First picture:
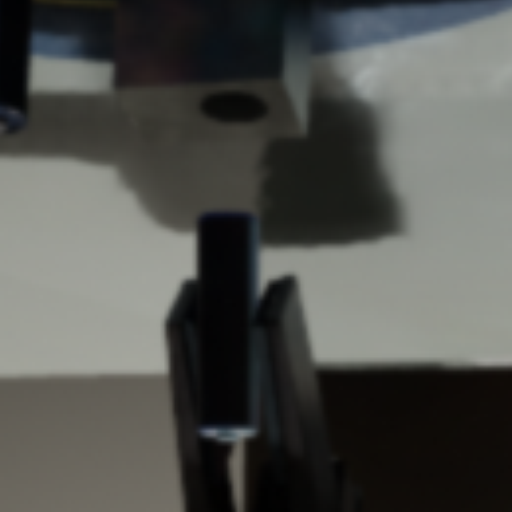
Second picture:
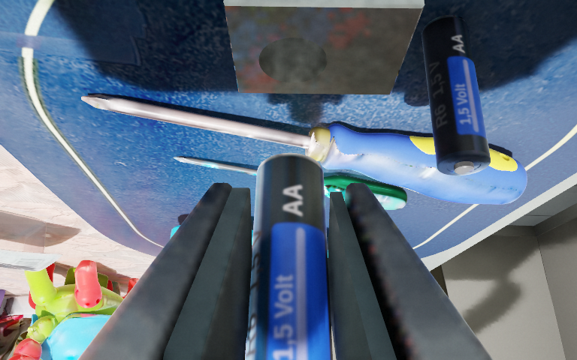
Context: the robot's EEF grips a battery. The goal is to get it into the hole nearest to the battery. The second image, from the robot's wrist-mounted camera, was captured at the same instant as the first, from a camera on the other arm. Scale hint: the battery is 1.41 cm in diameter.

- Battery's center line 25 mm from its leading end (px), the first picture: (227, 327)
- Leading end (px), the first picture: (228, 216)
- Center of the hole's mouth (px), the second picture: (292, 61)
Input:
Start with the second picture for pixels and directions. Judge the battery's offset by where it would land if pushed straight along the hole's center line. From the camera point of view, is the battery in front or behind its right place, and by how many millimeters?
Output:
Behind, 2.5 mm
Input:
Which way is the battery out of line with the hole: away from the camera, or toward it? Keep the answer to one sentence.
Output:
It is out of line away from the camera.
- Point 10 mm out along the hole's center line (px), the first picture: (232, 149)
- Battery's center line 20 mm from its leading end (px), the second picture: (289, 257)
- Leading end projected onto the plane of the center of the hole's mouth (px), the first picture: (233, 102)
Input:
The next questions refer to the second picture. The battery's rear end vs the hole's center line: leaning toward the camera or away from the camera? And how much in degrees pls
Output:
12° toward
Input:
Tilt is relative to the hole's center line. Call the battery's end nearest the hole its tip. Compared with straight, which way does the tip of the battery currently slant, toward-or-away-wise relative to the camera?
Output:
Away from the camera
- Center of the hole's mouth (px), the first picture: (234, 107)
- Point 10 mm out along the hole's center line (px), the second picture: (292, 97)
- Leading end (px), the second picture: (290, 171)
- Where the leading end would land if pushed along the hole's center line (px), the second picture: (291, 68)
